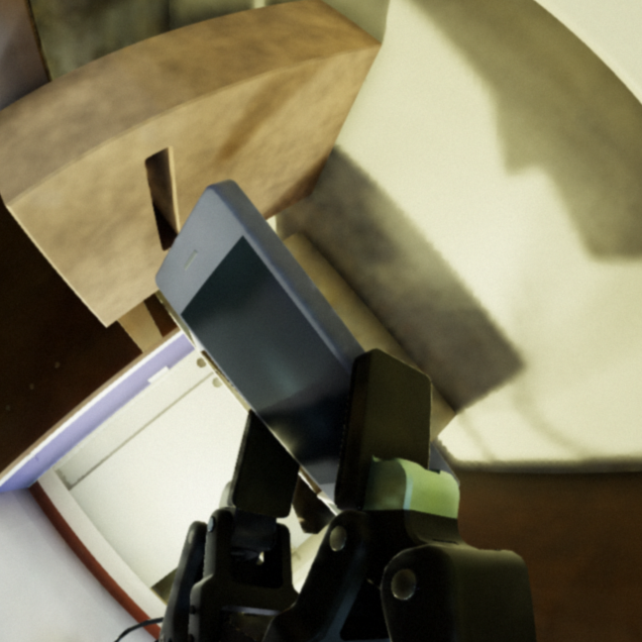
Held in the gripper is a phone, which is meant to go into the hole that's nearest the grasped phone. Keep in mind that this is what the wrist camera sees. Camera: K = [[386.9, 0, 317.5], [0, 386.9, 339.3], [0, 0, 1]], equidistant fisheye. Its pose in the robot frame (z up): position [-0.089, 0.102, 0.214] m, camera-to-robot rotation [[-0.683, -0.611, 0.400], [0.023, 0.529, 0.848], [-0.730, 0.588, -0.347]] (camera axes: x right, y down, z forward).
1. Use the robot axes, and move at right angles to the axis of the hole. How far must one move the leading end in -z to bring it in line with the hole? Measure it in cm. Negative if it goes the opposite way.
0.09
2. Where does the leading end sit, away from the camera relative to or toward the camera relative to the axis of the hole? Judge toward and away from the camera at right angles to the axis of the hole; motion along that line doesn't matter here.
toward
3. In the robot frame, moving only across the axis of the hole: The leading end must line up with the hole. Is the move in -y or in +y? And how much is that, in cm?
+y, 0.20 cm
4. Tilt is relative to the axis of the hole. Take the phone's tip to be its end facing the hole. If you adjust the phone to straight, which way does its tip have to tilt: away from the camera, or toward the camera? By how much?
Away from the camera, 9 degrees
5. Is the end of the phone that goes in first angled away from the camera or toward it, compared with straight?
toward
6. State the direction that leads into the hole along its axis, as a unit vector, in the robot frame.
[0.91, -0.40, 0.00]
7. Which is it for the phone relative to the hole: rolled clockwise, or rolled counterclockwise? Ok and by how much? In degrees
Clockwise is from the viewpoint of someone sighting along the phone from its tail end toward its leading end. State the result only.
clockwise, 22°
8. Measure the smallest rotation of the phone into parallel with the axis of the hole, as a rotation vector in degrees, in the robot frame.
[1, 1, 9]
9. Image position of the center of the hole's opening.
(165, 207)
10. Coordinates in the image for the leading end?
(183, 232)
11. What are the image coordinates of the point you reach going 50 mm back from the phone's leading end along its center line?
(286, 366)
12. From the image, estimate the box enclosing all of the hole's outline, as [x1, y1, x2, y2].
[144, 144, 181, 252]
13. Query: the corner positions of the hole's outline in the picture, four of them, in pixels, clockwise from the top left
(144, 159), (172, 144), (181, 240), (162, 252)
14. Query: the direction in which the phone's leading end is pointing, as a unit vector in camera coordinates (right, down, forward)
[-0.60, -0.79, -0.13]
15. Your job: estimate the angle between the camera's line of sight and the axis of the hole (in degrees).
59°
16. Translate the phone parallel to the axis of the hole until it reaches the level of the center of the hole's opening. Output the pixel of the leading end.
(162, 205)
